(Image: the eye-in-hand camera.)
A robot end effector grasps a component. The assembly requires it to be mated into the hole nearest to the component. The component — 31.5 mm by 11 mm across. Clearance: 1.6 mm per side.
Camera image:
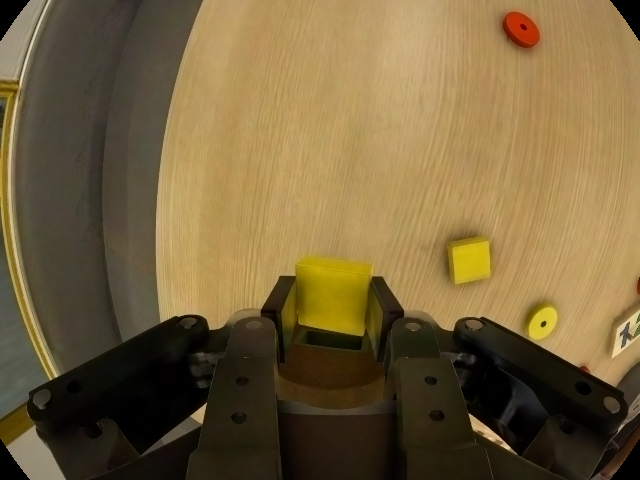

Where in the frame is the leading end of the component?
(332, 324)
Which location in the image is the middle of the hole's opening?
(332, 340)
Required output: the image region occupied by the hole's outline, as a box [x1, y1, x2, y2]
[299, 330, 363, 350]
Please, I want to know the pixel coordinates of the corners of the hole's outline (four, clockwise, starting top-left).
(306, 330), (363, 336), (360, 350), (299, 343)
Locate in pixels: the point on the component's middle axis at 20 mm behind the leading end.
(333, 288)
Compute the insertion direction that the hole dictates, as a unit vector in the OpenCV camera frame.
[0.01, 0.98, 0.22]
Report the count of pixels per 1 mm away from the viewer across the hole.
1.0
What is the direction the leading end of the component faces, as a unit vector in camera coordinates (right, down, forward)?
[0.00, 0.94, 0.33]
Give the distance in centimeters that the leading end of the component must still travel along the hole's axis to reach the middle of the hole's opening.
2.30 cm
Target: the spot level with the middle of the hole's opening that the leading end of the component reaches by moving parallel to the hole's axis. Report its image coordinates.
(332, 361)
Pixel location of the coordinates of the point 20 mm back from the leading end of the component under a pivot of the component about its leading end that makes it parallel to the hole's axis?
(333, 286)
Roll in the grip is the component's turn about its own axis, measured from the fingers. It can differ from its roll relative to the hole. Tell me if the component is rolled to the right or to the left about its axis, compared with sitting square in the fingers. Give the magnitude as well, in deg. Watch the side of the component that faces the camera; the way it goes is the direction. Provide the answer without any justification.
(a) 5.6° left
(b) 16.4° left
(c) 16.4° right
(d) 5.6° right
b
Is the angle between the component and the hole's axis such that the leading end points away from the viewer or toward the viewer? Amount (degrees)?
away, 7.0°
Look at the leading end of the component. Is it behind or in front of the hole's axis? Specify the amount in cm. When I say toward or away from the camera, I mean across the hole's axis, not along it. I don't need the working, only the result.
in front, 1.99 cm
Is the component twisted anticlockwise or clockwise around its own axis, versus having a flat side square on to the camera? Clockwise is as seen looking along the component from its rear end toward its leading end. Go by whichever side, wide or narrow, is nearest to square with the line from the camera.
clockwise
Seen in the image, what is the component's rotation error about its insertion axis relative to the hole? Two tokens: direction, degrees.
clockwise 4.4
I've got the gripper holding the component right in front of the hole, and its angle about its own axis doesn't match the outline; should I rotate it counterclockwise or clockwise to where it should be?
Rotate it 4.4° counterclockwise.
